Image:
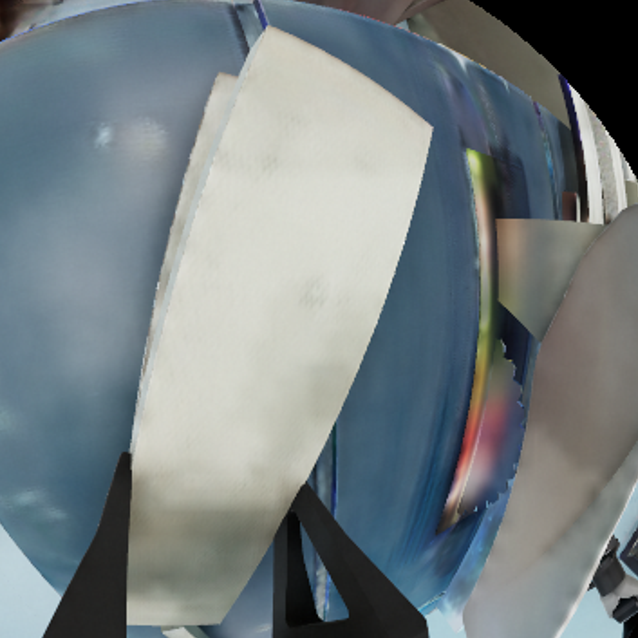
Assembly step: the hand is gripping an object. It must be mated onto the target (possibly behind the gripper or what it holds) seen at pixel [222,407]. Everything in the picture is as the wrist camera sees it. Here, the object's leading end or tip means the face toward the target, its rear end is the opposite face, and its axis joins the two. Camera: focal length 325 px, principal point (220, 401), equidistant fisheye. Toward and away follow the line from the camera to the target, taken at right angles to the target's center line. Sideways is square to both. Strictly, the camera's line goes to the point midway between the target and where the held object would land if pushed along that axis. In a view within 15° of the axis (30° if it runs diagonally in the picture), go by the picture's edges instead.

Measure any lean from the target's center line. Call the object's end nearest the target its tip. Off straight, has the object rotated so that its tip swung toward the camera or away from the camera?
Toward the camera

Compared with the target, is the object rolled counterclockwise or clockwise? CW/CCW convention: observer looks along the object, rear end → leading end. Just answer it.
clockwise

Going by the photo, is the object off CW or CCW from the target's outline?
It's off 3.1° CW.
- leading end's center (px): (228, 416)
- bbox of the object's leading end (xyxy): [107, 49, 402, 600]
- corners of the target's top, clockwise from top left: (217, 68), (371, 132), (224, 595), (118, 593)
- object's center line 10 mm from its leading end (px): (235, 431)
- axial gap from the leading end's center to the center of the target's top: 9 mm
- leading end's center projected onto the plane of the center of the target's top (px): (222, 406)
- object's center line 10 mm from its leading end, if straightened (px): (234, 430)
